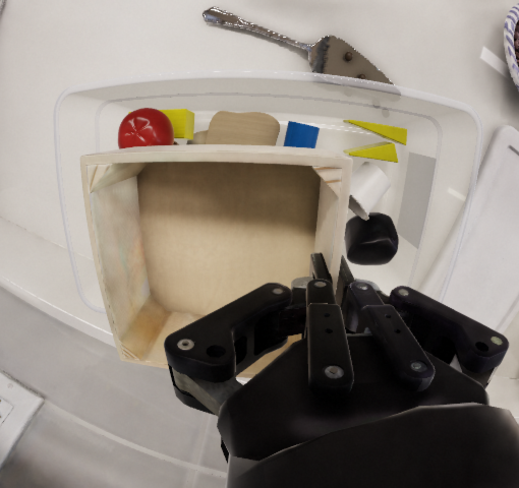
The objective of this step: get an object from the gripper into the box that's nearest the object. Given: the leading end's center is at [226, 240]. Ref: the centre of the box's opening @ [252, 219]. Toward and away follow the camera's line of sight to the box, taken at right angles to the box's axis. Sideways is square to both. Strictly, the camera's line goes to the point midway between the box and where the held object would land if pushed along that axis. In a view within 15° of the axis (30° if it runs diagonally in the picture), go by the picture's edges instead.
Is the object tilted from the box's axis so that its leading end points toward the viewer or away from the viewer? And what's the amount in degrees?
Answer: Away, 1 deg
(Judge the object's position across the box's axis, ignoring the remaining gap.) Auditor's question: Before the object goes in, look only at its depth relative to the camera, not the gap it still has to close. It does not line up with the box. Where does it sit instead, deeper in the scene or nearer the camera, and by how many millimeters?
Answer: Deeper in the scene, 19.8 mm
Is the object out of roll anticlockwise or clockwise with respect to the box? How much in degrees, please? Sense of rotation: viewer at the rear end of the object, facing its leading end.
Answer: Anticlockwise, 1 deg
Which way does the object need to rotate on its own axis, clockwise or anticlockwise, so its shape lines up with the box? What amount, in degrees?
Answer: Clockwise, 1 deg
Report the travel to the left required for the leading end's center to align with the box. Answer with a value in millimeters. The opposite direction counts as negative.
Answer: -10.7
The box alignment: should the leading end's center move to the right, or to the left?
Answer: Right
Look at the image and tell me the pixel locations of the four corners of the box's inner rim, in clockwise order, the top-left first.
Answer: [58, 96], [479, 115], [424, 335], [85, 305]
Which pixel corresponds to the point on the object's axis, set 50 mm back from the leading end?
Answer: [211, 274]
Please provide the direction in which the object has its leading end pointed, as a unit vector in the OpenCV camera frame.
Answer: [0.04, -0.38, 0.92]
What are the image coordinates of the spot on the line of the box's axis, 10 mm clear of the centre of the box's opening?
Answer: [250, 224]
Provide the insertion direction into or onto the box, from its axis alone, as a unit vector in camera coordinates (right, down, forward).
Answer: [0.07, -0.38, 0.92]
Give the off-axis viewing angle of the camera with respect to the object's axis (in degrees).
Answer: 24 deg
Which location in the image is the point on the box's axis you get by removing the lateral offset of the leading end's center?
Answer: [251, 222]
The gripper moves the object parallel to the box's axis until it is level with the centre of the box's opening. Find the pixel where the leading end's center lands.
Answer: [227, 237]
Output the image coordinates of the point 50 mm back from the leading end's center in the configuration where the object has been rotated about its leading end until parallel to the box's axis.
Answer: [209, 274]
